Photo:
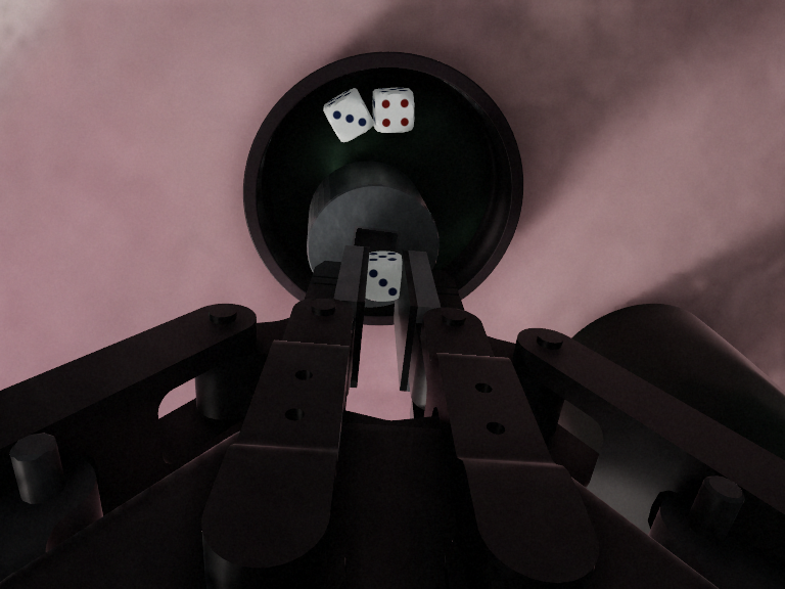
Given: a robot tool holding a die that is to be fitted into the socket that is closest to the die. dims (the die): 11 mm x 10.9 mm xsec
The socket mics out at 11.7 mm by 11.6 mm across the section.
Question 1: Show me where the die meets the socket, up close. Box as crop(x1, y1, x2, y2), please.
crop(310, 200, 450, 340)
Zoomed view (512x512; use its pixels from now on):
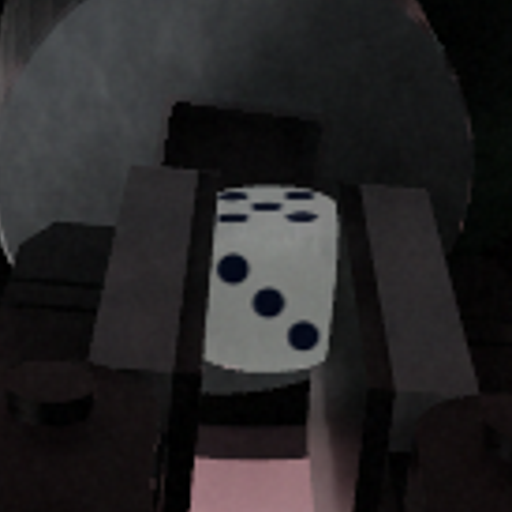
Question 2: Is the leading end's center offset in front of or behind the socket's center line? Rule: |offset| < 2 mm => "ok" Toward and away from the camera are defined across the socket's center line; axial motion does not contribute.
Behind
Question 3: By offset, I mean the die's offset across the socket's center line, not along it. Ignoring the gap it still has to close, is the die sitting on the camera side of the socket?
No
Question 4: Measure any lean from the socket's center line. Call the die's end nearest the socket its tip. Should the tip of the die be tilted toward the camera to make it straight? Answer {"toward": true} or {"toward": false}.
{"toward": true}
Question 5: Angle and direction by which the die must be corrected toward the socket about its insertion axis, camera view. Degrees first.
10.7° clockwise
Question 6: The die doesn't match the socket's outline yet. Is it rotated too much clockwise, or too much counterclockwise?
It's rotated too much counterclockwise.
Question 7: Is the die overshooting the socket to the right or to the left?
right
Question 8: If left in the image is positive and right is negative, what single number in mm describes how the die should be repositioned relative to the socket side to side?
+1.1 mm
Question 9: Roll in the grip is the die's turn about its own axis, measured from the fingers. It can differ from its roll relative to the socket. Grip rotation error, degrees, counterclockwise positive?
+5.9°
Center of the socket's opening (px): [235, 182]
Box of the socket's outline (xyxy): [149, 101, 323, 260]
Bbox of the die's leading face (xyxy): [193, 183, 337, 321]
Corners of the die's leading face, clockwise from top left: [193, 185], [337, 183], [337, 319], [197, 321]
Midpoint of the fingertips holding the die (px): [264, 335]
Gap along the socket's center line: 2.4 mm
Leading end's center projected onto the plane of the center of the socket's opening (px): [263, 240]
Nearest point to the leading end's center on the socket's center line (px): [238, 195]
